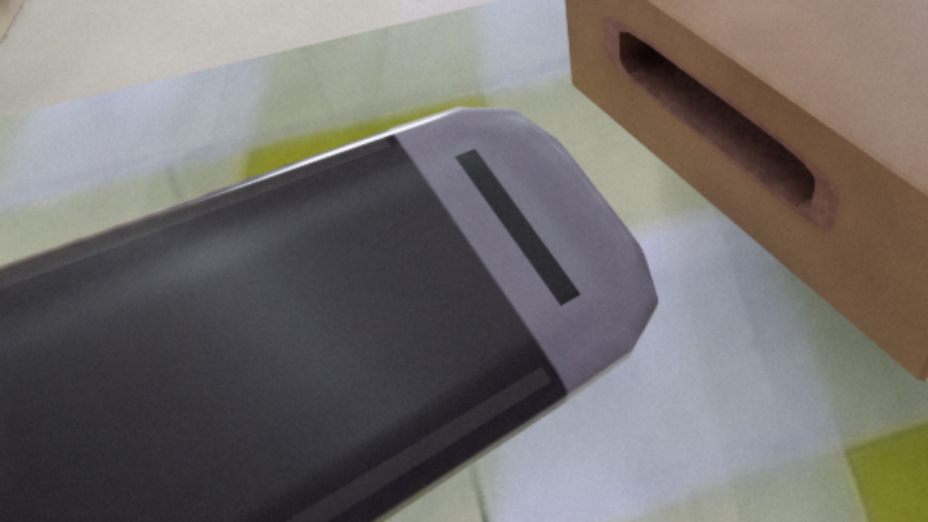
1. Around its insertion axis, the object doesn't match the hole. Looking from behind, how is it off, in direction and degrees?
Clockwise by 15°

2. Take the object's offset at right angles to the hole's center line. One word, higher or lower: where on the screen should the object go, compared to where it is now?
higher

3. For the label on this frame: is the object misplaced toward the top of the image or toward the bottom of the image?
Bottom

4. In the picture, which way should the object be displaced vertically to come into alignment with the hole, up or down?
Up

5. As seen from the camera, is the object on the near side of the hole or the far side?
far

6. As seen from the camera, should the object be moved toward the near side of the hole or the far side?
near

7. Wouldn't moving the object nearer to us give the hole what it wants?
Yes
